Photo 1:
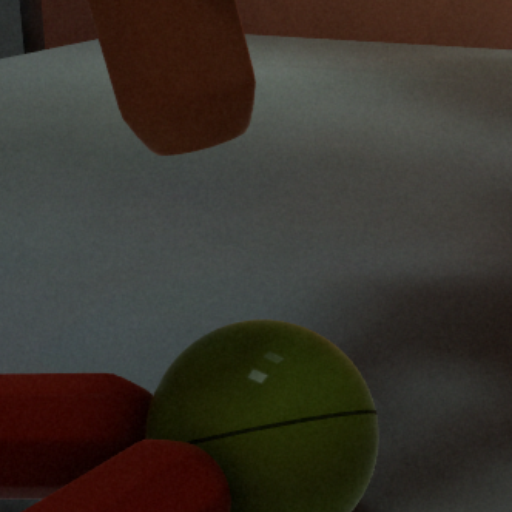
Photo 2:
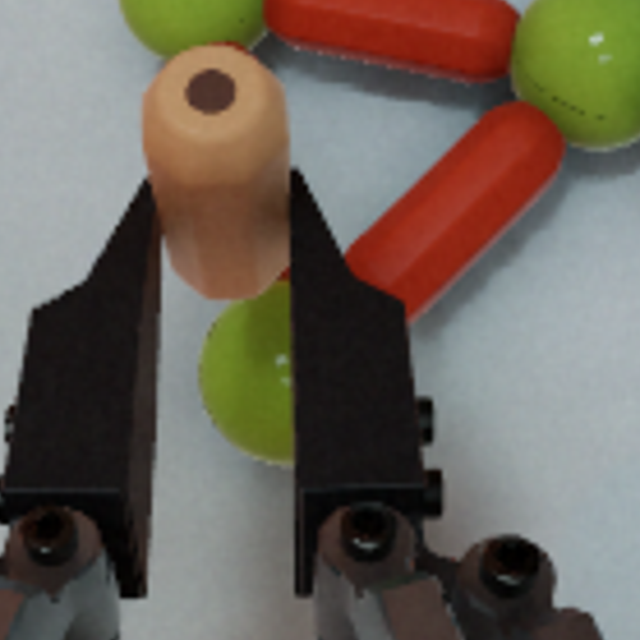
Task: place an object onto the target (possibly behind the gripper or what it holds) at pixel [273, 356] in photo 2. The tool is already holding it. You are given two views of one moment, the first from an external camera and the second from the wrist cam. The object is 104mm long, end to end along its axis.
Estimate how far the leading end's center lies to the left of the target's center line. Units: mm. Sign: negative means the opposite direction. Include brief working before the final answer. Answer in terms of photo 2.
Leading end at (238, 319), target at (273, 356)
Gap along the axis ≈ 3.1 mm
Pushed straight on, it lands at (242, 323)
Its miss has a component of 30.5 px left
Scale that way ≈ 5.68 px/mm
Offset = 30.5 / 5.68 = 5.4 mm
So: +5.4
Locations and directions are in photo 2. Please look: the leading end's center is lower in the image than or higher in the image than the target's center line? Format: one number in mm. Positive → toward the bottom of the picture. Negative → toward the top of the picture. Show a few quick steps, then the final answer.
Leading end at (238, 319), target at (273, 356)
Gap along the axis ≈ 3.1 mm
Pushed straight on, it lands at (242, 323)
Its miss has a component of 35.3 px toward the top of the picture
Scale that way ≈ 5.66 px/mm
Offset = 35.3 / 5.66 = 6.2 mm
So: -6.2
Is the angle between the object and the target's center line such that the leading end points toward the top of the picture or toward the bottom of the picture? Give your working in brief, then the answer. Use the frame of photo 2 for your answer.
Leading end at (238, 319)
50 mm back along its center line: (222, 193)
If it were straight, that would be at (156, 243)
The difference has a component of 47.3 px toward the top of the picture
At about 7.13 px/mm, that's 47.3 / 7.13 = 6.6 mm
Its tail end leans asin(6.6 / 50) = 8° that way, so its leading end points toward the bottom of the picture
So: Down
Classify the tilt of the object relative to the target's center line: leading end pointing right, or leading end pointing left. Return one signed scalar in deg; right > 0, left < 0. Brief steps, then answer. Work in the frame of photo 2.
Leading end at (238, 319)
50 mm back along its center line: (222, 193)
If it were straight, that would be at (156, 243)
The difference has a component of 64.5 px right
At about 7.23 px/mm, that's 64.5 / 7.23 = 8.9 mm
Its tail end leans asin(8.9 / 50) = 10° that way, so its leading end points left
So: -10
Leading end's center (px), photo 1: (252, 328)
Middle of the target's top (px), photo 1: (259, 327)
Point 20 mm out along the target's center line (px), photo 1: (255, 193)
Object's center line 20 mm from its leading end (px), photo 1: (214, 189)
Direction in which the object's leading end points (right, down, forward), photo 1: [0.23, 0.93, 0.30]
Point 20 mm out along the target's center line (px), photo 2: (248, 334)
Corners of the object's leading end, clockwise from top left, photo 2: (233, 241), (323, 313), (243, 400), (153, 325)
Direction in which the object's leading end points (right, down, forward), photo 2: [0.08, 0.47, 0.88]
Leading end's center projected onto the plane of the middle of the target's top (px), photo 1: (253, 349)
